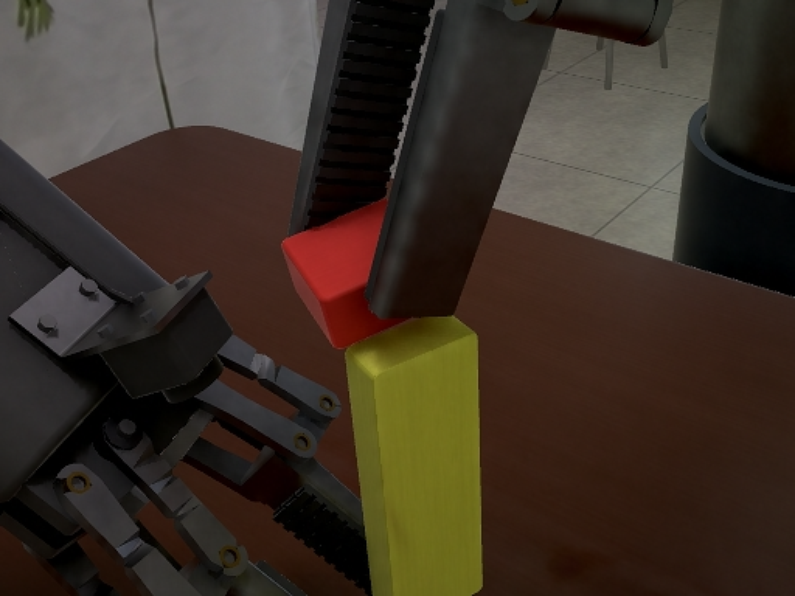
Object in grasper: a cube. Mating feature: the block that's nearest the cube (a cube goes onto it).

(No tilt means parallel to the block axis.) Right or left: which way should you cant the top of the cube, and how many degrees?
Right, 8 degrees
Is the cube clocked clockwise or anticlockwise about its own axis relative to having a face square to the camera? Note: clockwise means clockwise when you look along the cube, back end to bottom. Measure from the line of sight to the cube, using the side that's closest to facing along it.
anticlockwise
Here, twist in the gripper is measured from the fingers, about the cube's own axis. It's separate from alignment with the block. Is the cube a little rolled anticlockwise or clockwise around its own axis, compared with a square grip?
clockwise
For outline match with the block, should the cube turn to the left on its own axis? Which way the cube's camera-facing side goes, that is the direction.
no
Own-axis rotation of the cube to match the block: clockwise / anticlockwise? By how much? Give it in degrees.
8° anticlockwise
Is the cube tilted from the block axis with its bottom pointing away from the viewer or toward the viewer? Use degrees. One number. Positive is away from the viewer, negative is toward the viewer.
+5
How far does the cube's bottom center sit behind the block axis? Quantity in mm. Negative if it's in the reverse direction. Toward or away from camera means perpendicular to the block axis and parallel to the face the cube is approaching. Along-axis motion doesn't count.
+14.9
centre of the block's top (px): x=411, y=338
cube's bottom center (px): x=370, y=295
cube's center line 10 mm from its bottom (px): x=361, y=262
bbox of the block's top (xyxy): [343, 305, 478, 374]
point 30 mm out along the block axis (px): x=404, y=222
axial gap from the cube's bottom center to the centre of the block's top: 3.0 mm
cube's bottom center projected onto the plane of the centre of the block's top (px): x=371, y=305
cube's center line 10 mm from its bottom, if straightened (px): x=367, y=259
